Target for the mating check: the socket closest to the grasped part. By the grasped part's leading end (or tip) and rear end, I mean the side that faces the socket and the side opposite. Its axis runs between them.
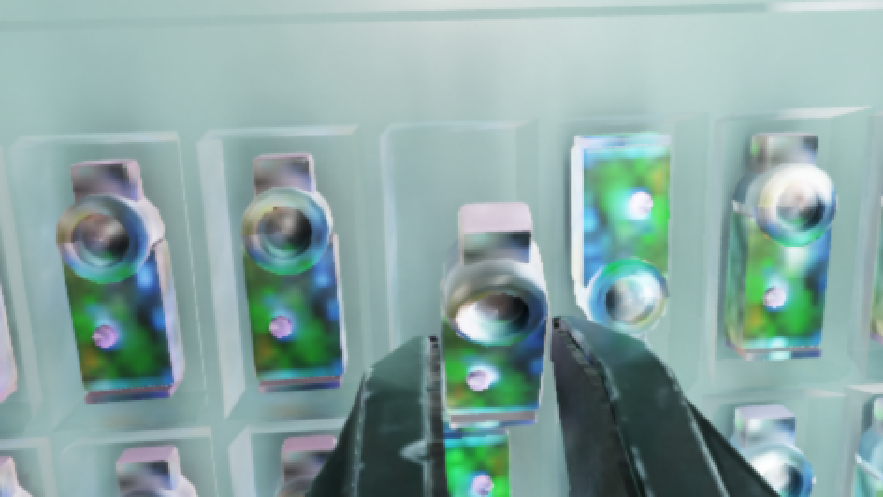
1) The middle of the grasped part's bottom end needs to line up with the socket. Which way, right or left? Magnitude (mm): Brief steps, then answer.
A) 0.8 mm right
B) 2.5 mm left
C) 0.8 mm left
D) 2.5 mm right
Leading end at [490, 300], socket at [463, 268]
Gap along the axis ≈ 10.4 mm
Pushed straight in, it lands at [480, 281]
Its miss has a component of 17.5 px right
Scale that way ≈ 7.08 px/mm
Offset = 17.5 / 7.08 = 2.5 mm
Final answer: B
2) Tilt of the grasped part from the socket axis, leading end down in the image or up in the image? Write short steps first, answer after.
Leading end at [490, 300]
10 mm back along its center line: [497, 359]
If it were straight, that would be at [502, 321]
The difference has a component of 42.1 px down in the image
At about 8.11 px/mm, that's 42.1 / 8.11 = 5.2 mm
Its rear end leans asin(5.2 / 10) = 31° that way, so its leading end points up in the image
Final answer: up
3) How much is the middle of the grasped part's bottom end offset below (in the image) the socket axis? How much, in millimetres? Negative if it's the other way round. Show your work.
Leading end at [490, 300], socket at [463, 268]
Gap along the axis ≈ 10.4 mm
Pushed straight in, it lands at [480, 281]
Its miss has a component of 13.4 px down in the image
Scale that way ≈ 6.94 px/mm
Offset = 13.4 / 6.94 = 1.9 mm
Final answer: 1.9
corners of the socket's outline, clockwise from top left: [378, 122], [538, 117], [539, 400], [392, 409]
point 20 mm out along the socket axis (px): [481, 304]
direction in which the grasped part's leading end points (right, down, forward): [-0.04, -0.70, 0.71]
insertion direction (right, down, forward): [-0.09, -0.23, 0.97]
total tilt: 31 deg
